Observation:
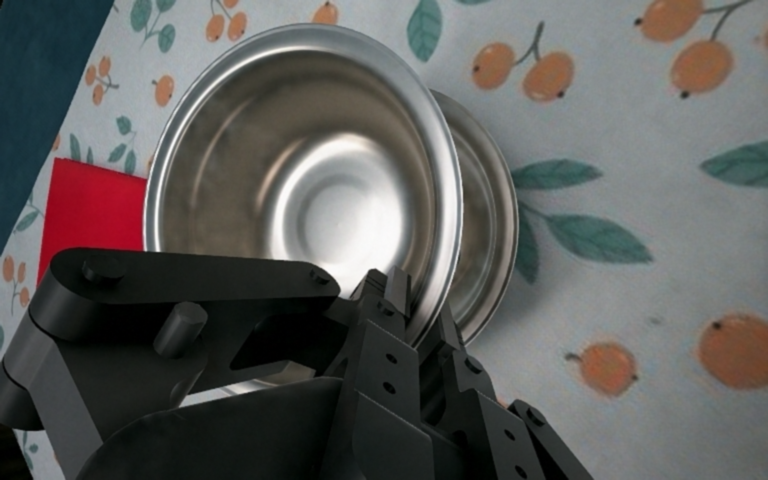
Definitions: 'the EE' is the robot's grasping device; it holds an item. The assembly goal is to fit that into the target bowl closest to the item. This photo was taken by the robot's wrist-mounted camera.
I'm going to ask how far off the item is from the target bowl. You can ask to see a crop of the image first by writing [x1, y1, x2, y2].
[90, 0, 540, 450]
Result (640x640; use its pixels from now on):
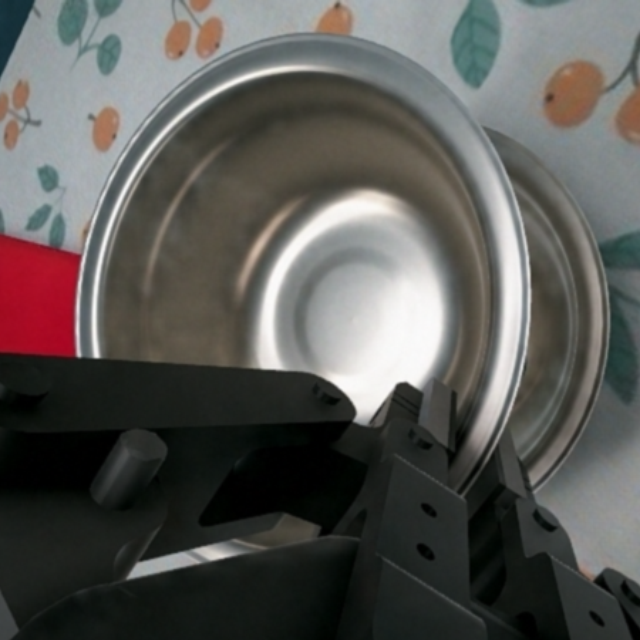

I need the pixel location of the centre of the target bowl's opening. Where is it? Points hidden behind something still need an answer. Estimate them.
(400, 326)

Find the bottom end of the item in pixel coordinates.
(355, 319)

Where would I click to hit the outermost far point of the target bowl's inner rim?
(265, 311)

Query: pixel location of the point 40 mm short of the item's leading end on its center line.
(273, 308)

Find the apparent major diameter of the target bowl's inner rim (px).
372 px

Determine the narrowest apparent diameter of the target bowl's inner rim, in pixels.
316 px

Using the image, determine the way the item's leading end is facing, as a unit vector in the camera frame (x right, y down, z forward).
[0.42, 0.04, 0.91]

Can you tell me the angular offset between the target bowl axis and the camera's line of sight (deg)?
32°

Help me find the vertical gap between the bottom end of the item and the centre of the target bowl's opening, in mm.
16.1 mm

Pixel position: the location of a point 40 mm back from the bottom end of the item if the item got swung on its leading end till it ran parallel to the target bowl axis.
(261, 308)

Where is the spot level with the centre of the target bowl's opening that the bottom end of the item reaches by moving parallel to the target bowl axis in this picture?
(384, 322)

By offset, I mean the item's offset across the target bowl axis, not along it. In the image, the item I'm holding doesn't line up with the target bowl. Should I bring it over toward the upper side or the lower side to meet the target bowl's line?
lower

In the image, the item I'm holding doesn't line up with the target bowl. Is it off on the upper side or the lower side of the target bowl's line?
upper

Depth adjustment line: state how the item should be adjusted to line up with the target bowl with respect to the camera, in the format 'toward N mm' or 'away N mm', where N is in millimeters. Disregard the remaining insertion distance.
toward 6.3 mm

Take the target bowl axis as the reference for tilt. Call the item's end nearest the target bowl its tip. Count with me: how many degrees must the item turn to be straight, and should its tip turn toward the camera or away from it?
6 degrees, toward the camera.

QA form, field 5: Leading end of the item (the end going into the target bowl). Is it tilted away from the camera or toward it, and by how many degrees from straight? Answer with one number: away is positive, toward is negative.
6°
